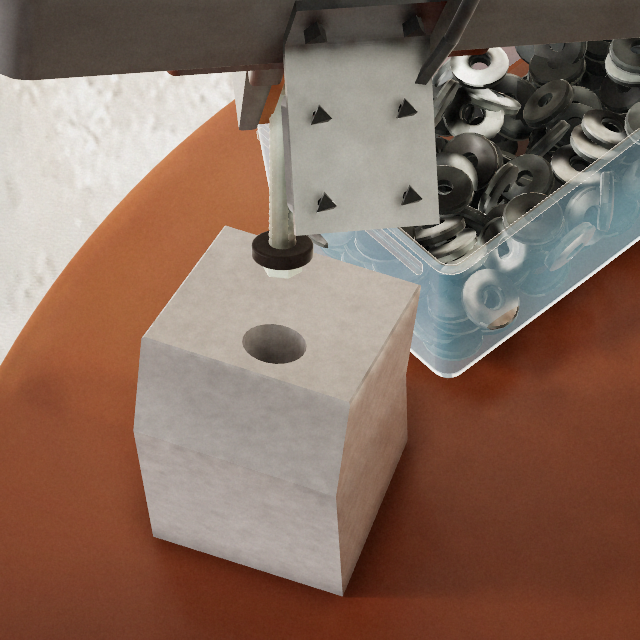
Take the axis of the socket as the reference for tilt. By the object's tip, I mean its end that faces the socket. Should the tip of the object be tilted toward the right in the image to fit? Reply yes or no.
no
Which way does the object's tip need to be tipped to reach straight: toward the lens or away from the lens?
Away from the lens, by 6°.
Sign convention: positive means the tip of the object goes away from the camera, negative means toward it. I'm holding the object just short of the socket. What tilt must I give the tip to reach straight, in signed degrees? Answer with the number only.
6
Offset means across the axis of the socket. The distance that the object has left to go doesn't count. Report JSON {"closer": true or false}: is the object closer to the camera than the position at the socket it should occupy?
{"closer": true}
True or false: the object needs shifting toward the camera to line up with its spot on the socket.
False
